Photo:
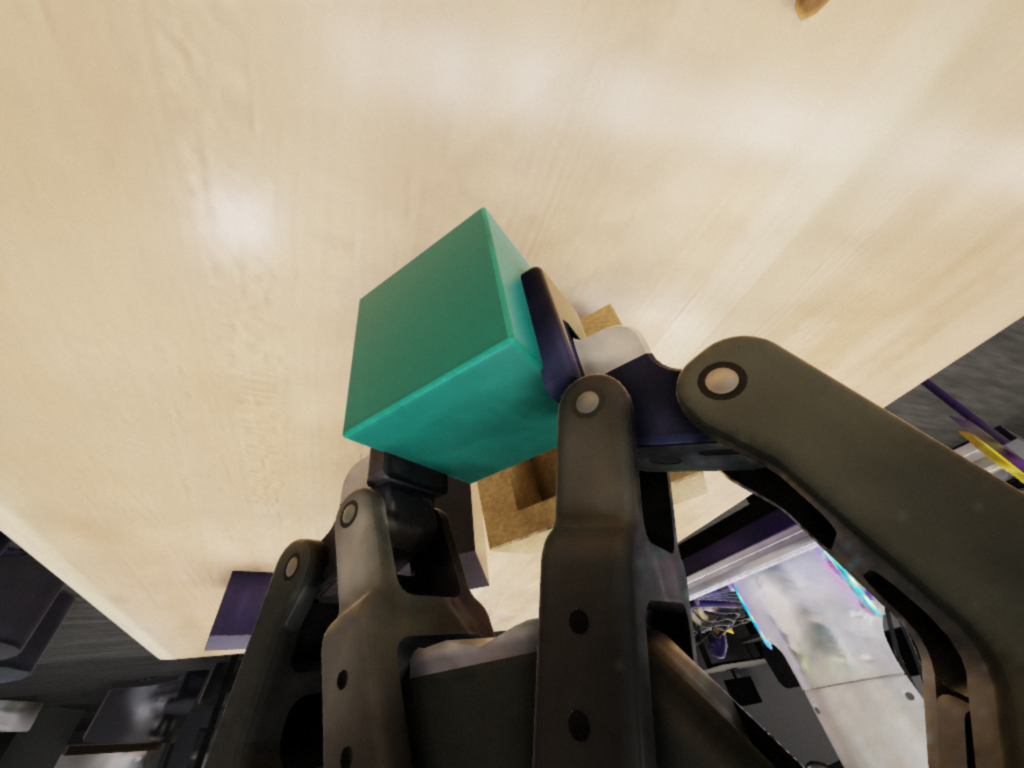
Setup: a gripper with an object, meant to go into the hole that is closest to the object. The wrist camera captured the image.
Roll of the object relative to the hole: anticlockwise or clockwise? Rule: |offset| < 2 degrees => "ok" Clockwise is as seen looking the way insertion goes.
clockwise

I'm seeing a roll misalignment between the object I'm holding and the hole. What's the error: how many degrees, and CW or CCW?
3° CW

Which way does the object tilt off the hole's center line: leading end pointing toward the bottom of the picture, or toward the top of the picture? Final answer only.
down

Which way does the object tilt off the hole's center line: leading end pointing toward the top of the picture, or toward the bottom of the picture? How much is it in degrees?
3 degrees down

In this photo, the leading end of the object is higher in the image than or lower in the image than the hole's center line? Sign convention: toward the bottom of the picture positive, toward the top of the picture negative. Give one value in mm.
-1.9

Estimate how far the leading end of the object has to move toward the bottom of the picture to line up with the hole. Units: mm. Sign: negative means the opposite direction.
1.9

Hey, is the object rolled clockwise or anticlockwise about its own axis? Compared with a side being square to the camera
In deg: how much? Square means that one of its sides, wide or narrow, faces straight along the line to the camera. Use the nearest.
32 degrees clockwise

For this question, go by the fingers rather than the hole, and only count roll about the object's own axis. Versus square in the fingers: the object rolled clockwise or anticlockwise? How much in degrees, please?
1 degree clockwise

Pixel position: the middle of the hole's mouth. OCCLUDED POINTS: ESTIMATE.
(556, 427)

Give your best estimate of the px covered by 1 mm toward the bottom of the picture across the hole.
2.5

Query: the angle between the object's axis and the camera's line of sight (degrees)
41

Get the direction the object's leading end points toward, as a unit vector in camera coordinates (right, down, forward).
[0.53, 0.43, 0.73]

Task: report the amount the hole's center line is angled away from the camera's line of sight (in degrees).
28

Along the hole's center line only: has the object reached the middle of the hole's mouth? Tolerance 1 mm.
no

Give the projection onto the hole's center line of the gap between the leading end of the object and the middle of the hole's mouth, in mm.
29.4

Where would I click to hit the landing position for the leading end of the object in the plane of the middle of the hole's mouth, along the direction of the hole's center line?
(553, 422)

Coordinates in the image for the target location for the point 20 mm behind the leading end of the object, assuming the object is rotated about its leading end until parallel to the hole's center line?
(486, 366)
